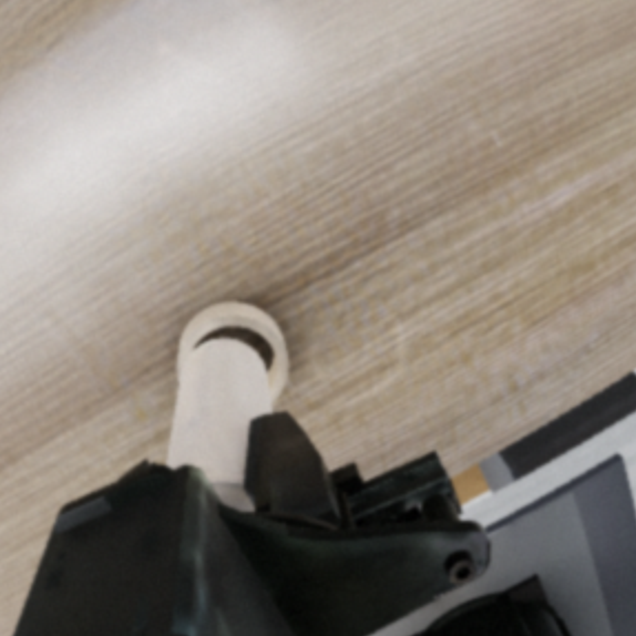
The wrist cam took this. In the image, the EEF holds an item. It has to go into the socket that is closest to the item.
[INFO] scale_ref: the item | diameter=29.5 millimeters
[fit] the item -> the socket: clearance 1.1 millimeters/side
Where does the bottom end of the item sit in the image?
[224, 378]

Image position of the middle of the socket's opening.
[233, 368]

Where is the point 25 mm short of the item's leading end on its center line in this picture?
[223, 409]

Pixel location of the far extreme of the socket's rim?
[234, 408]

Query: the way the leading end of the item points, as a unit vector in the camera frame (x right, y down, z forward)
[0.07, -0.43, 0.90]

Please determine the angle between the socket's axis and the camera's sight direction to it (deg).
23

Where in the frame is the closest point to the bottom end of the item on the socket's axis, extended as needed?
[234, 384]

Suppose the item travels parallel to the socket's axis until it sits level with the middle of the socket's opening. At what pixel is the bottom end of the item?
[223, 362]

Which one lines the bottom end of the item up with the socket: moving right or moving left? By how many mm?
3 mm right

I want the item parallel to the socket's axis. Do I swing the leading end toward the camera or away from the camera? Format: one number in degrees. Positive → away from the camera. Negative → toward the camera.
-1

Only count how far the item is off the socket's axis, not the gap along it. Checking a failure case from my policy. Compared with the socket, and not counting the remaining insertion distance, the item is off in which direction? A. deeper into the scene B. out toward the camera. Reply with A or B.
B

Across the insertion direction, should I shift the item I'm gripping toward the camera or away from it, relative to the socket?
I should shift it away from the camera.

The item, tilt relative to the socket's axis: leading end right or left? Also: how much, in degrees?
1 degree right

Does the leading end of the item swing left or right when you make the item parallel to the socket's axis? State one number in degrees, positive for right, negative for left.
-1
